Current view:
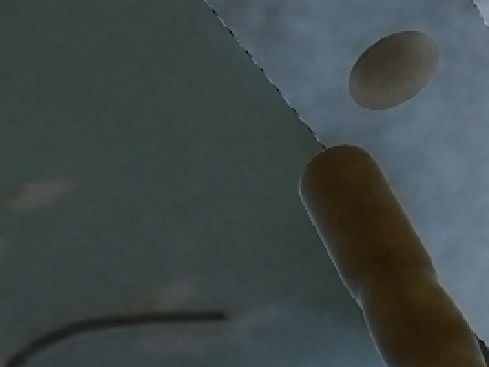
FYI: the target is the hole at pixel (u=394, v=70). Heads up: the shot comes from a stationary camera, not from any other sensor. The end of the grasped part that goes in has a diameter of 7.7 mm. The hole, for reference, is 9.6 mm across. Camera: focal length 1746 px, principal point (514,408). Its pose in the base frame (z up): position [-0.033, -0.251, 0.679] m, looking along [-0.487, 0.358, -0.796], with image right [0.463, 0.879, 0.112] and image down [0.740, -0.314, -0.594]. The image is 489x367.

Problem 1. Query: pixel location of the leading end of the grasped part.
(336,175)

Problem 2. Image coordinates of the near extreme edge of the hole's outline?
(376,41)

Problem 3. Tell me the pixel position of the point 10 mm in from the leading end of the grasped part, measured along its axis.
(369,237)

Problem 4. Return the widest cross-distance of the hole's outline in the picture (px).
100

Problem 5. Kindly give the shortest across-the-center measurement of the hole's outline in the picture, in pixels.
66

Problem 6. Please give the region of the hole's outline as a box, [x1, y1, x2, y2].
[348, 31, 439, 109]

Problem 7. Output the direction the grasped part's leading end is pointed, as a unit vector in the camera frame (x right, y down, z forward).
[-0.36, -0.64, 0.68]

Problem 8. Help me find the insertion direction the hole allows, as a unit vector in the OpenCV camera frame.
[-0.46, -0.74, 0.49]

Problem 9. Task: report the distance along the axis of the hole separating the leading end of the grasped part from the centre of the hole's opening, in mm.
9

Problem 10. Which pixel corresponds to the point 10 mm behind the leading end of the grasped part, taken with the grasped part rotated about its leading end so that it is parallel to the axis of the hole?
(382,250)

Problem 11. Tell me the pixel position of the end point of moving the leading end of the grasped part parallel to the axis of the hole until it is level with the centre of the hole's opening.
(297,112)

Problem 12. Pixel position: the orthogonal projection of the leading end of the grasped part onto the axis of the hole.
(434,132)

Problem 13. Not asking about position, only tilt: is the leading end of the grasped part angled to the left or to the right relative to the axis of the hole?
Right

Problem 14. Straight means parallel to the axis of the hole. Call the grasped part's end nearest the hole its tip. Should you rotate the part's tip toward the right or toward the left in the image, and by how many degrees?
Toward the left, 2°

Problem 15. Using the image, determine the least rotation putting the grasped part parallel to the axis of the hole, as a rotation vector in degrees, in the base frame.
[0, 11, 7]

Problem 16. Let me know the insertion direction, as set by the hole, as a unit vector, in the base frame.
[-1.00, 0.00, 0.00]

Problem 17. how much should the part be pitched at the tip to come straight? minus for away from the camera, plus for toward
+13°

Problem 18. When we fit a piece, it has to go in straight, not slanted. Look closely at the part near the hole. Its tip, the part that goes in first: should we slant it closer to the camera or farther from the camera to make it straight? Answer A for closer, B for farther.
A
